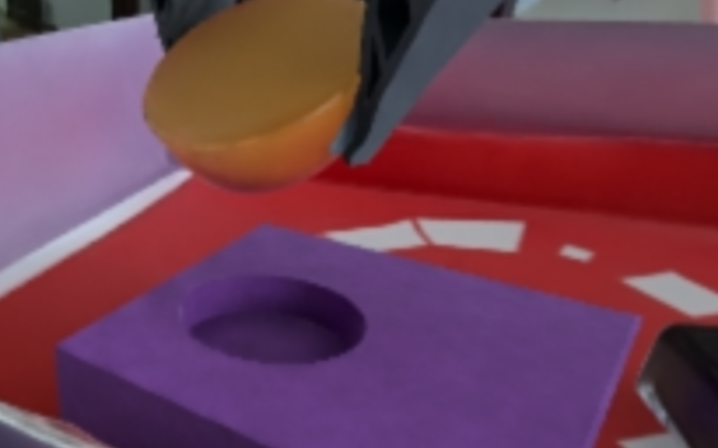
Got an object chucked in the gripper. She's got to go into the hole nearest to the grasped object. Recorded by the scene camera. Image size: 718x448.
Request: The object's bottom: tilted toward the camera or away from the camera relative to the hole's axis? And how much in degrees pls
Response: Away, 27 degrees
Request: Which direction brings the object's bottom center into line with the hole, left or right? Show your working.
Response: Bottom at [272, 136], hole at [269, 314]
Gap along the axis ≈ 37.4 mm
Pushed straight in, it lands at [254, 310]
Its miss has a component of 15.5 px left
Scale that way ≈ 4.78 px/mm
Offset = 15.5 / 4.78 = 3.2 mm
Final answer: Right
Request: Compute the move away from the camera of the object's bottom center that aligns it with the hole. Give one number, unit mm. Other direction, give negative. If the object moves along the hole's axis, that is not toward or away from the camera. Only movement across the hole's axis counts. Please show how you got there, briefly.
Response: Bottom at [272, 136], hole at [269, 314]
Gap along the axis ≈ 37.4 mm
Pushed straight in, it lands at [254, 310]
Its miss has a component of 1.9 px away from the camera
Scale that way ≈ 2.21 px/mm
Offset = 1.9 / 2.21 = 0.9 mm
Final answer: -0.9
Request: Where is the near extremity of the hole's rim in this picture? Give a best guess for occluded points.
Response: [265, 362]
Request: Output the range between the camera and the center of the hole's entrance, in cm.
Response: 14.6 cm
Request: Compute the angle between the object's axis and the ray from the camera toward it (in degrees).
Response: 51 degrees
